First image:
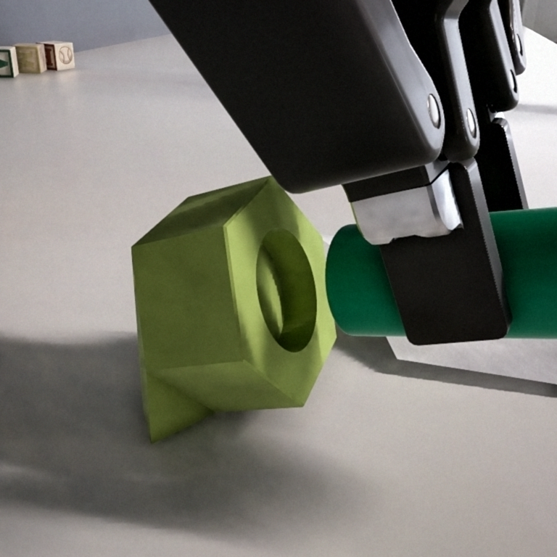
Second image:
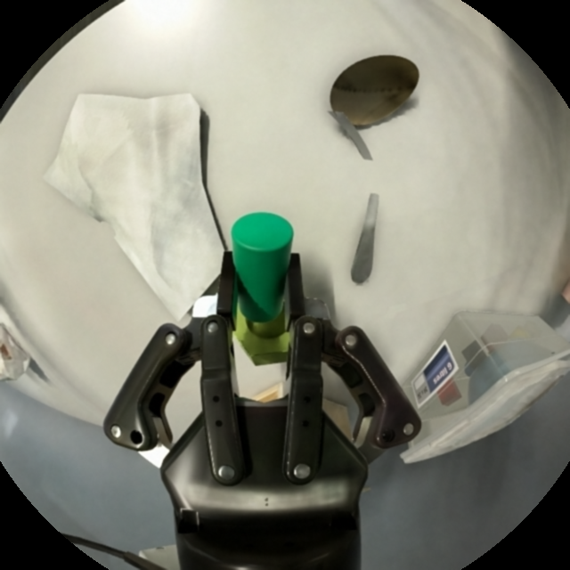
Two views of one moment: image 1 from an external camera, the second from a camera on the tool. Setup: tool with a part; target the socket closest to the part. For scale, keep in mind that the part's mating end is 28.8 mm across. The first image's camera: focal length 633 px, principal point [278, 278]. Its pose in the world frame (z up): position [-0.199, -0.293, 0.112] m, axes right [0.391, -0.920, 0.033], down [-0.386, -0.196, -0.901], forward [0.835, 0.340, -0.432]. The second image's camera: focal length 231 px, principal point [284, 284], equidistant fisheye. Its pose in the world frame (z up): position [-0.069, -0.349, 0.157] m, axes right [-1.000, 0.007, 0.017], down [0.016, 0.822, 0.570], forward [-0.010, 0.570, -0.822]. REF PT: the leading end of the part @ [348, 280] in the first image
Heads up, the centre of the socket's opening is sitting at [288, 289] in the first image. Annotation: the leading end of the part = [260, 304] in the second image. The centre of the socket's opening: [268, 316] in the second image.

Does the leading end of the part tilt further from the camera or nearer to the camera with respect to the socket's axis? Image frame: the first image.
further
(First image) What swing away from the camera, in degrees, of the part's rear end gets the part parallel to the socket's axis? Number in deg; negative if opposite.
3.7
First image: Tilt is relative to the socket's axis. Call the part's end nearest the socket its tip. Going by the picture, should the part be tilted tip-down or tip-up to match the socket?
tip-down
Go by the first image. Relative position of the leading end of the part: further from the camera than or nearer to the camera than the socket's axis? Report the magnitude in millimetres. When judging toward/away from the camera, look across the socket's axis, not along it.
4.6 mm further
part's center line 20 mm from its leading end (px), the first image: [423, 277]
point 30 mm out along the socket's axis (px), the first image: [397, 272]
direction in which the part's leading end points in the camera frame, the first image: [-0.85, 0.03, 0.53]
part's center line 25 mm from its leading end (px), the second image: [261, 279]
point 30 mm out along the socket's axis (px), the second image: [265, 294]
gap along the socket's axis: 15.4 mm
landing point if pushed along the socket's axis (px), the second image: [262, 314]
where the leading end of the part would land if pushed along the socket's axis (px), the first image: [296, 288]
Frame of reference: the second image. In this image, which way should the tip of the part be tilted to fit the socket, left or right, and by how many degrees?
Right, 6.2 degrees
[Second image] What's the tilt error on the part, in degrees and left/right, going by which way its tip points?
6.2° left
